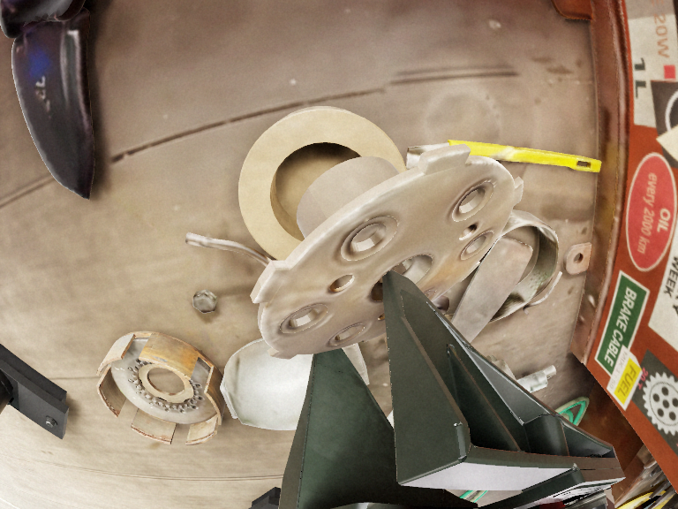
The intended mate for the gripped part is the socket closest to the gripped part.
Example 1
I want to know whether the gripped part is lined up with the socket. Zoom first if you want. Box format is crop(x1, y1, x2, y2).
crop(210, 30, 460, 280)
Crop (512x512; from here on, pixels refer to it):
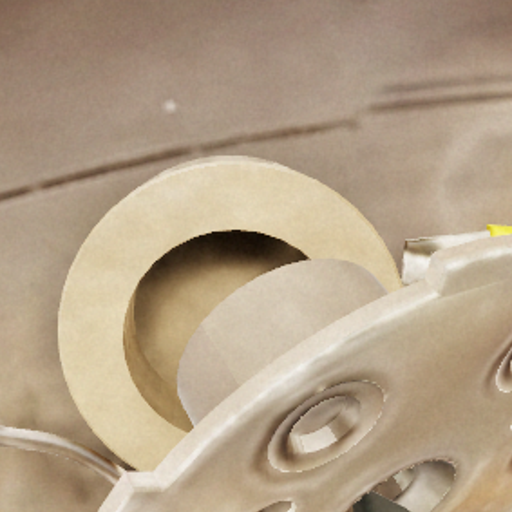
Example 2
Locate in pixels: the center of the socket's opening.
[234, 340]
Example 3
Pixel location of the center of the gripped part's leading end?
[284, 349]
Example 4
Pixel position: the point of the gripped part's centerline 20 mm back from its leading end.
[332, 418]
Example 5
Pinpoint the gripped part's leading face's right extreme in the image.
[382, 303]
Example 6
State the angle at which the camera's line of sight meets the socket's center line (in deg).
16
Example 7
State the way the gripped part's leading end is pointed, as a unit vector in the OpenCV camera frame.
[-0.44, -0.75, 0.49]
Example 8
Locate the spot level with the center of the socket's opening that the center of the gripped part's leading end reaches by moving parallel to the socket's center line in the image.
[275, 323]
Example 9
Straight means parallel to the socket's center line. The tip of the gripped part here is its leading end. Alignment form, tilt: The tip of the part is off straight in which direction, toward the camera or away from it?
The tip is off straight by 34° toward the camera.
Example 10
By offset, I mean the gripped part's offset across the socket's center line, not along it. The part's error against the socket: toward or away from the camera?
Toward
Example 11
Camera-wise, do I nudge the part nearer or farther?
farther
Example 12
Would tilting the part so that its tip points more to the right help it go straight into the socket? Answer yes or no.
yes
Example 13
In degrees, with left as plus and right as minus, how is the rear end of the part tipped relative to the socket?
-17°
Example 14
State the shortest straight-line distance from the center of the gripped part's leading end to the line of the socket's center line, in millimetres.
11
